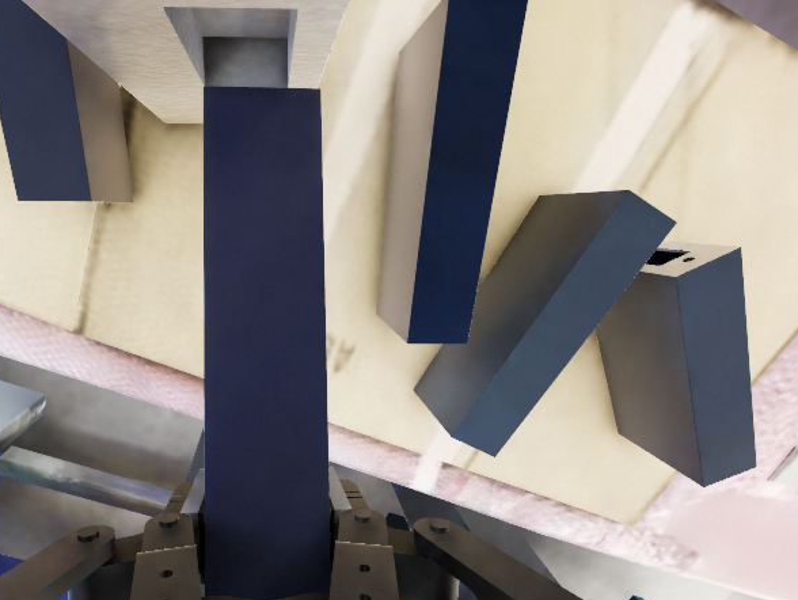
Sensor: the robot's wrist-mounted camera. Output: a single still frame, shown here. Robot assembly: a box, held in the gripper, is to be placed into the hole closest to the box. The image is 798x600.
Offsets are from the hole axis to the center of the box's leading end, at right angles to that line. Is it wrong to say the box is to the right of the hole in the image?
No

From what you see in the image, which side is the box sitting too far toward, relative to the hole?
The right

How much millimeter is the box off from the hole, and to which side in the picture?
7.2 mm to the right

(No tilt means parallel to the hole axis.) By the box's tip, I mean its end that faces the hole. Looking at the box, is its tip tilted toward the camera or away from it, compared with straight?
away

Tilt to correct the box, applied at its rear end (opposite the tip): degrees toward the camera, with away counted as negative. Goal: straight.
-26°

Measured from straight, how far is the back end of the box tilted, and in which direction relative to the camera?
26°, toward the camera
